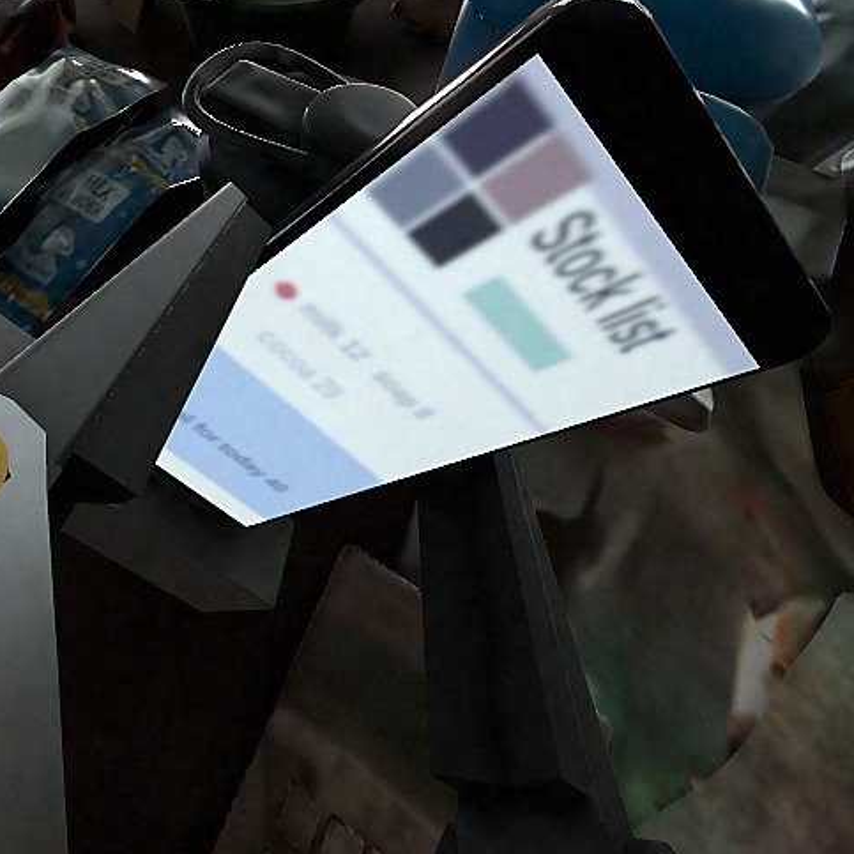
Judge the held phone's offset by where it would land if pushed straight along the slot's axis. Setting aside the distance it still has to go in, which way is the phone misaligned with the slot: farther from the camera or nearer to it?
Nearer
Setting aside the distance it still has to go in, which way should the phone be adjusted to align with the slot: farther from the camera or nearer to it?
Farther
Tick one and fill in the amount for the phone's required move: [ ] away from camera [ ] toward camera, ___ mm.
Away from camera, 2.2 mm
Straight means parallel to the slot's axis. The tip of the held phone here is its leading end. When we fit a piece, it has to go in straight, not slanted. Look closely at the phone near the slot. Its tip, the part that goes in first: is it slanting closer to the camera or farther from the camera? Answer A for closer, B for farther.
A
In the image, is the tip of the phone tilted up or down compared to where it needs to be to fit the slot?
down
